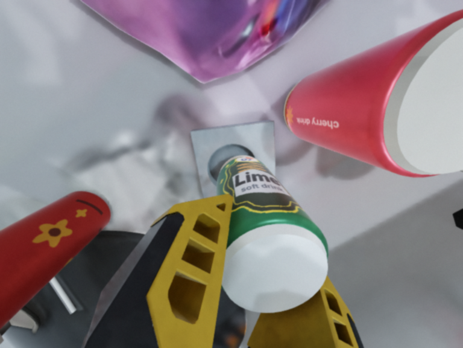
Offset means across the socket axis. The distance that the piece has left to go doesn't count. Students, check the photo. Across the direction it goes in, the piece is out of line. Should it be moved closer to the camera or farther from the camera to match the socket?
Closer
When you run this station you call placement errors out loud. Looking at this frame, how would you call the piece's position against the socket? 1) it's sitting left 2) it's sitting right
2
